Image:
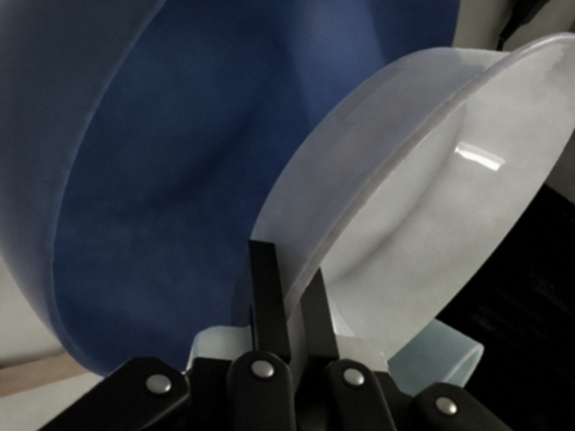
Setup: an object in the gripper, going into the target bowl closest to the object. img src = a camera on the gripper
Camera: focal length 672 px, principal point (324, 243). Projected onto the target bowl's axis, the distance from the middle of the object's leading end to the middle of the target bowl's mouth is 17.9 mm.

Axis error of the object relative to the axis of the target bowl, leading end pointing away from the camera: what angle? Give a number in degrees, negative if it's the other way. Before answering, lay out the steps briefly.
If it were straight, the object would be seen about 68° from end-on
It's seen about 67° from end-on
Its back end leans 68 - 67 = 1° closer to the camera, so its leading end points farther from the camera
=> 1
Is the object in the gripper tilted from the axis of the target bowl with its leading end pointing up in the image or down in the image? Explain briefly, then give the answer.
Leading end at (359, 182)
30 mm back along its center line: (431, 242)
If it were straight, that would be at (437, 234)
The difference has a component of 9.7 px down in the image
At about 3.4 px/mm, that's 9.7 / 3.4 = 2.9 mm
Its back end leans asin(2.9 / 30) = 6° that way, so its leading end points up in the image
=> Up
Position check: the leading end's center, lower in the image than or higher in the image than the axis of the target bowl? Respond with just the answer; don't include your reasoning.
Higher
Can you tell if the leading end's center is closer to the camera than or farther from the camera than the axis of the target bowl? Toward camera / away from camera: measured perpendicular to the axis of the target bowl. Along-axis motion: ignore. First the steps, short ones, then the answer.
Leading end at (359, 182), target bowl at (292, 160)
Gap along the axis ≈ 17.9 mm
Pushed straight in, it lands at (316, 153)
Its miss has a component of 16.6 px farther from the camera
Scale that way ≈ 1.46 px/mm
Offset = 16.6 / 1.46 = 11.4 mm
=> Farther
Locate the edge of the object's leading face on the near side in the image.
(299, 138)
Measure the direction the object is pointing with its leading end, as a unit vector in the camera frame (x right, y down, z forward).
[-0.69, -0.62, 0.38]
